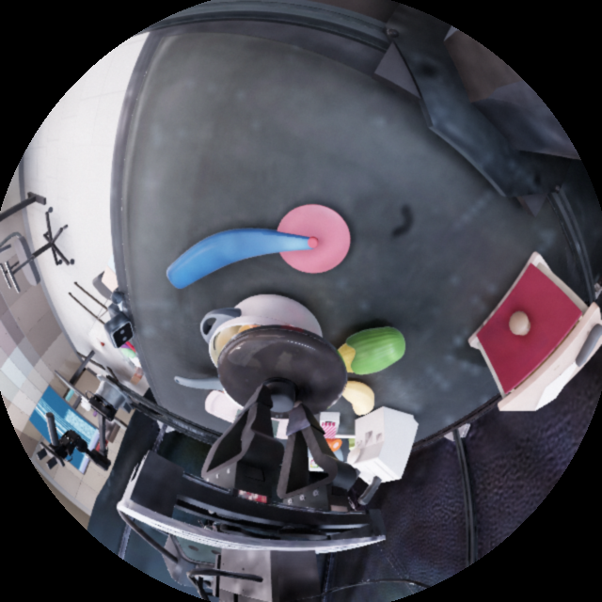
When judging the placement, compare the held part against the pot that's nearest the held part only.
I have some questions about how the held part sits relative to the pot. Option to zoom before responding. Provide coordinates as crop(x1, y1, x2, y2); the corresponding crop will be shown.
crop(110, 220, 440, 550)
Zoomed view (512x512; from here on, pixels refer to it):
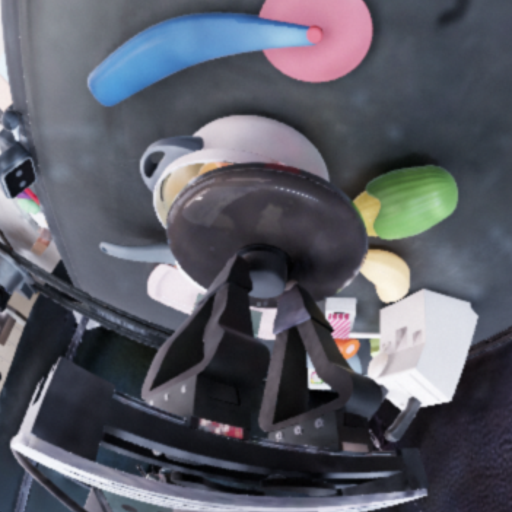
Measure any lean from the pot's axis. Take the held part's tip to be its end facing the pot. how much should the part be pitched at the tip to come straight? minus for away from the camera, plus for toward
+11°
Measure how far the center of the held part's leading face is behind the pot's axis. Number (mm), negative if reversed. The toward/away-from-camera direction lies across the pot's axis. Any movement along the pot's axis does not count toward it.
-13.4
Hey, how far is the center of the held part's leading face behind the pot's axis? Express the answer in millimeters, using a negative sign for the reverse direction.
-13.4
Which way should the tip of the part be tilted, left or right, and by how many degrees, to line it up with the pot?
Right, 3 degrees
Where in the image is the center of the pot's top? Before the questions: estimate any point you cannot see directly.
(239, 229)
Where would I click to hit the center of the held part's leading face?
(265, 244)
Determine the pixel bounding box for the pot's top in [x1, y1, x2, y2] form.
[153, 160, 332, 274]
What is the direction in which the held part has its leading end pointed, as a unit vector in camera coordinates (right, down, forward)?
[0.03, -0.45, 0.89]
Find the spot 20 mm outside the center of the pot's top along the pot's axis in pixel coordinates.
(231, 255)
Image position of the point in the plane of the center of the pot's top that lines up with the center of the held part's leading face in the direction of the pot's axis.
(270, 224)
